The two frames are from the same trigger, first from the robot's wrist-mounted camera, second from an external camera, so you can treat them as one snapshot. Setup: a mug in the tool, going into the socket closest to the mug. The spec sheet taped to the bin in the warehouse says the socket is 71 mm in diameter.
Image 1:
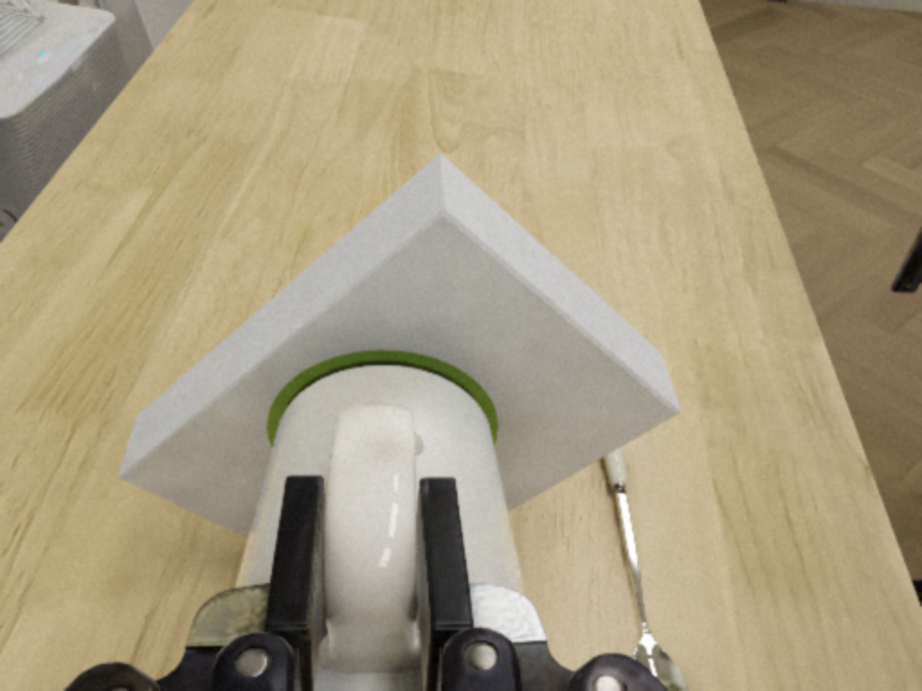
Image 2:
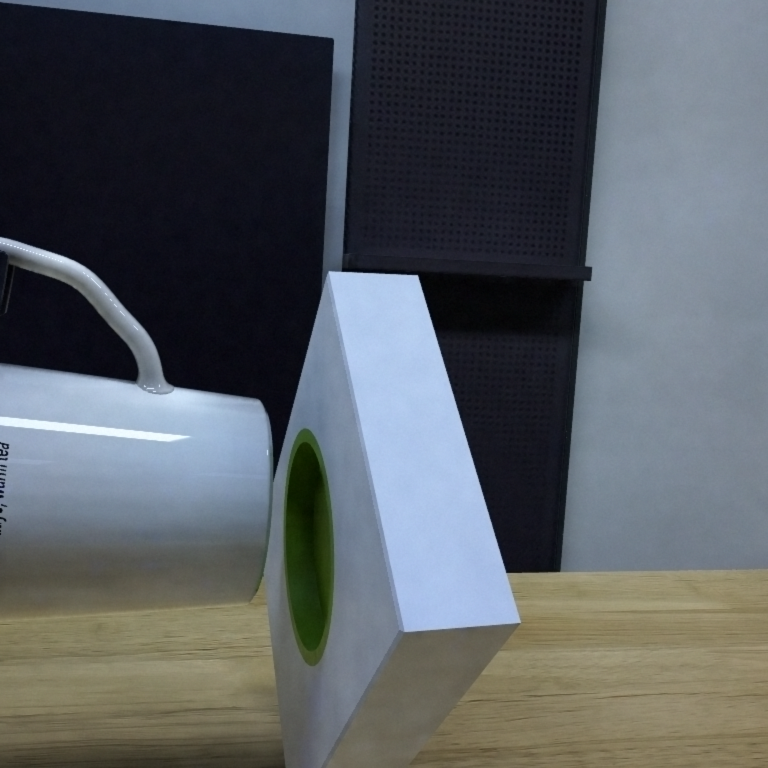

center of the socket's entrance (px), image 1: (383, 433)
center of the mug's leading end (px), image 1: (385, 442)
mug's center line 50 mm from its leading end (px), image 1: (381, 572)
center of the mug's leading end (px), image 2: (255, 500)
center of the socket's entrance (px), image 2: (305, 544)
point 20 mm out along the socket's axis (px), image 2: (247, 547)
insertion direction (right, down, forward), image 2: [0.95, 0.01, 0.30]
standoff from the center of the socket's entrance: 0.018 m
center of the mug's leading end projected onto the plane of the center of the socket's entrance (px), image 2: (307, 498)
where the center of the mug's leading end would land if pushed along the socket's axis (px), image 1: (385, 401)
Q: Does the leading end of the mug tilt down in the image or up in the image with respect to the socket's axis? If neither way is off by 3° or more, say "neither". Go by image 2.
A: down
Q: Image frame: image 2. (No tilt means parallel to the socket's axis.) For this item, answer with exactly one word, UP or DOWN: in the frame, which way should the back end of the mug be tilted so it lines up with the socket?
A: DOWN
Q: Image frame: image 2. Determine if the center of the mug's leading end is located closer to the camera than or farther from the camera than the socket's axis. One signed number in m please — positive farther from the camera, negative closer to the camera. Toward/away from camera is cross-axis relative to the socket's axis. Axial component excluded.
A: -0.005
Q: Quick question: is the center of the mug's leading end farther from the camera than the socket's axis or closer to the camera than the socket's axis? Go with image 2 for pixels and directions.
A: closer
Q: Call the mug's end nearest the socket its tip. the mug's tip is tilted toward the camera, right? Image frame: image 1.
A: no
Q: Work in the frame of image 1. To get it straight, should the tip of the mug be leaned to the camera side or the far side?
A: Lean it 4° to the camera side.
